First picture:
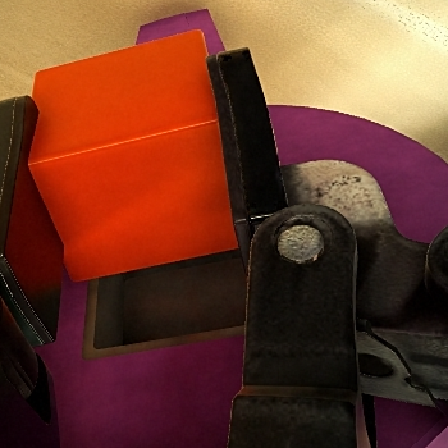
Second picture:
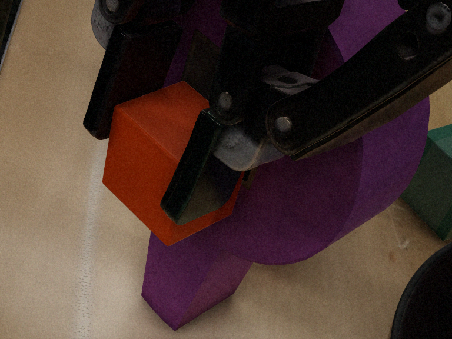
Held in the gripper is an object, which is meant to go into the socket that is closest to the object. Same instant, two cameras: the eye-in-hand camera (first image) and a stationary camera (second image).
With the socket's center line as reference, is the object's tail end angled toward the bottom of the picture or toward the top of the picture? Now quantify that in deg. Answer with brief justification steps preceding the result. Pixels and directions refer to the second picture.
Leading end at (208, 147)
20 mm back along its center line: (160, 169)
If it were straight, that would be at (161, 169)
The difference has a component of 0.9 px toward the top of the picture
At about 3.37 px/mm, that's 0.9 / 3.37 = 0.3 mm
Its tail end leans asin(0.3 / 20) = 1° that way, so its leading end points toward the bottom of the picture
Answer: up, 1 degree
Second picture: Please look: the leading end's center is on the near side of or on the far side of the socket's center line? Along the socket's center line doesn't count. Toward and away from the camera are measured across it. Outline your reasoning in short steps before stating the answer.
The second picture: leading end at (208, 147), socket at (222, 110)
The first picture: leading end at (155, 211), socket at (185, 265)
Let g be the gap along the axis, d the offset away from the second picture's camera, and s the offset downward in the second picture
s ≈ 8.7 mm
In the second picture it looks 8.4 mm out along the axis: 0.76 g + 0.65 d - 0.01 s = 8.4
In the first picture it looks -2.2 mm across the axis (right is positive): 0.72 d - 0.7 s = -2.2
Solving: g = 6.5 mm, d = 5.4 mm
Answer: far side
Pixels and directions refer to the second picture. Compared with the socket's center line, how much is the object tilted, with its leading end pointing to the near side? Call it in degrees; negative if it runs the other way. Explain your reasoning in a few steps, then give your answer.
If it were straight, the object would be seen about 51° from end-on
It's seen about 52° from end-on
Its tail end leans 52 - 51 = 1° to the far side, so its leading end points to the near side
Answer: 1
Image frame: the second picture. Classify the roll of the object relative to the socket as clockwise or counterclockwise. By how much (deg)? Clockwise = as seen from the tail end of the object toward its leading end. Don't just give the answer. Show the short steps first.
Across its leading end, its midline runs from (175, 118) to (244, 178)
Matched to the socket, that would run from (175, 116) to (243, 180)
So it's rolled about 3° counterclockwise
Answer: counterclockwise, 3 degrees
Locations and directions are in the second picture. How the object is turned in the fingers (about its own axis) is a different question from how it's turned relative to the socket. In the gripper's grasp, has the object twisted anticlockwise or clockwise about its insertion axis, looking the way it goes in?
Anticlockwise
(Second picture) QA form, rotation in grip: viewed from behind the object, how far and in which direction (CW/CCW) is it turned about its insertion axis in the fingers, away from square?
3° CCW
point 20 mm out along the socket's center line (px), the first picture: (158, 183)
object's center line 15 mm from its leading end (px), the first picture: (135, 149)
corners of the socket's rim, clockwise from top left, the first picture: (102, 224), (267, 191), (291, 317), (92, 350)
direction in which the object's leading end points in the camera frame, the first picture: [0.28, 0.75, 0.60]
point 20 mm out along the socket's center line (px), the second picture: (175, 131)
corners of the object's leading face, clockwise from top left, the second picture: (184, 78), (256, 139), (233, 214), (167, 154)
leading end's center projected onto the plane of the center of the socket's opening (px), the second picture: (223, 140)
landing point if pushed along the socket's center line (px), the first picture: (164, 236)
